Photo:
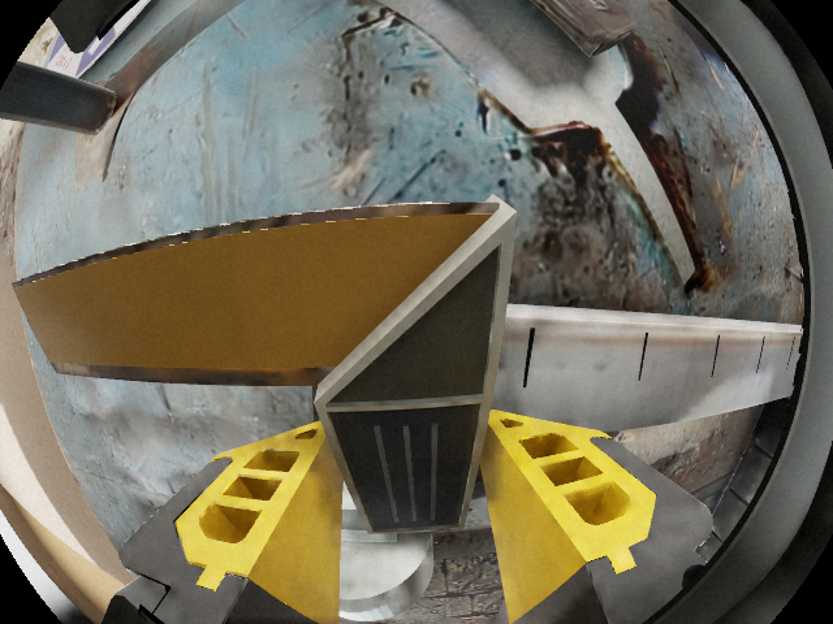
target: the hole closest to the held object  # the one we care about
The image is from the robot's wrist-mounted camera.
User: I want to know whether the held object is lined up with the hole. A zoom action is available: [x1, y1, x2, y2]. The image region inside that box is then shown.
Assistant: [150, 164, 610, 624]
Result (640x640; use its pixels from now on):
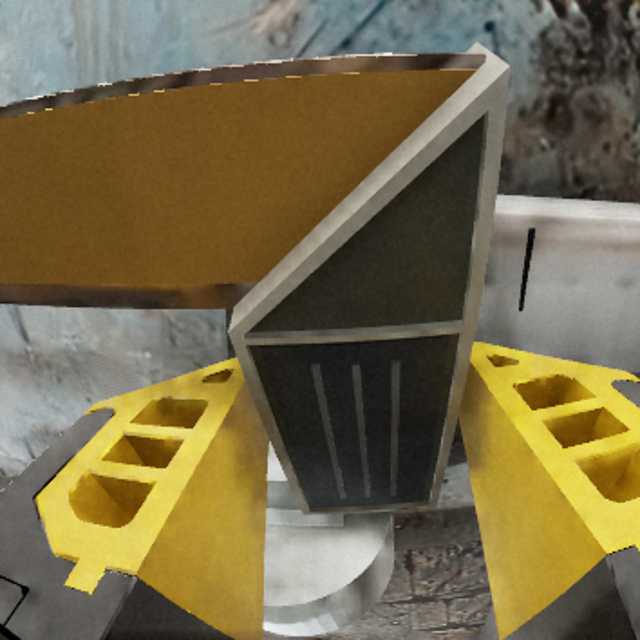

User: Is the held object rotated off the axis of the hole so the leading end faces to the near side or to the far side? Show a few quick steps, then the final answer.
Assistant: If it were straight, the held object would be seen about 30° from end-on
It's seen about 22° from end-on
Its tail end leans 30 - 22 = 8° to the near side, so its leading end points to the far side
So: Far side

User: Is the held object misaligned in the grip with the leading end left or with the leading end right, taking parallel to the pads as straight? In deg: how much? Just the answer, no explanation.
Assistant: 0 deg

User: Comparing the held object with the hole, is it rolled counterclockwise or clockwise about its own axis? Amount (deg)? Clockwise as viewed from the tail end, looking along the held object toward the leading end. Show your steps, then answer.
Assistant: Across its leading end, its midline runs from (303, 494) to (433, 486)
Matched to the hole, that would run from (303, 492) to (433, 489)
So it's rolled about 2° counterclockwise
So: Counterclockwise, 2 deg

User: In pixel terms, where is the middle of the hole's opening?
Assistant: (276, 501)

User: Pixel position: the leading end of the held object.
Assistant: (368, 492)

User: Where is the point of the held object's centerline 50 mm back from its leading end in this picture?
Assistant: (360, 410)

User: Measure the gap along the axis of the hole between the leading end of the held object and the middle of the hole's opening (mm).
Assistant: 3.2 mm

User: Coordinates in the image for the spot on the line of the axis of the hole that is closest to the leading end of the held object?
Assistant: (274, 497)

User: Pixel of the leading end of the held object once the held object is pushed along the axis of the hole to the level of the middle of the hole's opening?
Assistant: (369, 497)

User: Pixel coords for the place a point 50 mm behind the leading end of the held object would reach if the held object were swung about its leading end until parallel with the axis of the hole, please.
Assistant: (355, 387)
